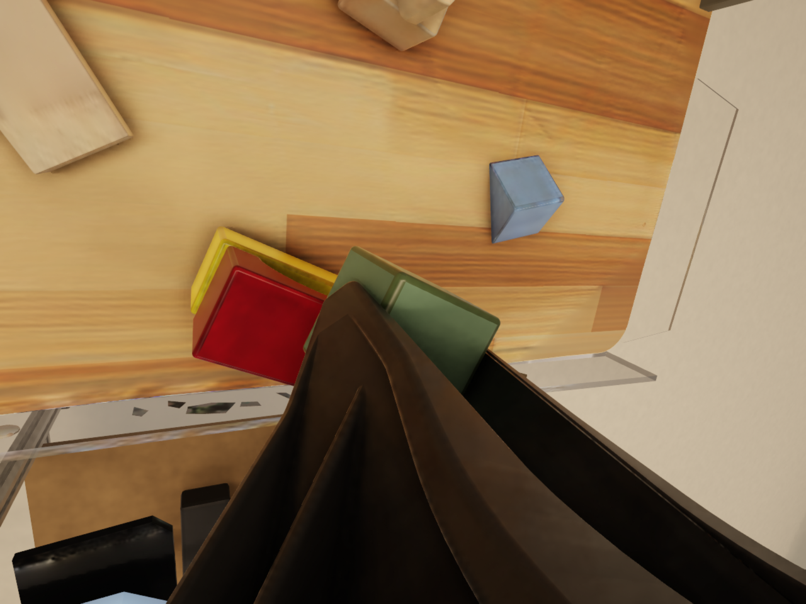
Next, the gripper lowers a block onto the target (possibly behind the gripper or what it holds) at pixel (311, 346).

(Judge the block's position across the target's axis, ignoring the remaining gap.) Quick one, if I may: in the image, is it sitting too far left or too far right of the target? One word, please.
right
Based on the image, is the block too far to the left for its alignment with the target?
No
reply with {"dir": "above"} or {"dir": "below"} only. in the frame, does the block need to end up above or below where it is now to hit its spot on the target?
{"dir": "below"}
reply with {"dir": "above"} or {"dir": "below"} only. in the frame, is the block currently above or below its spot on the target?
{"dir": "above"}
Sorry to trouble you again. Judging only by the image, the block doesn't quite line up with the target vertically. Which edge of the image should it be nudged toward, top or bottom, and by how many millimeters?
Bottom, 16.3 mm
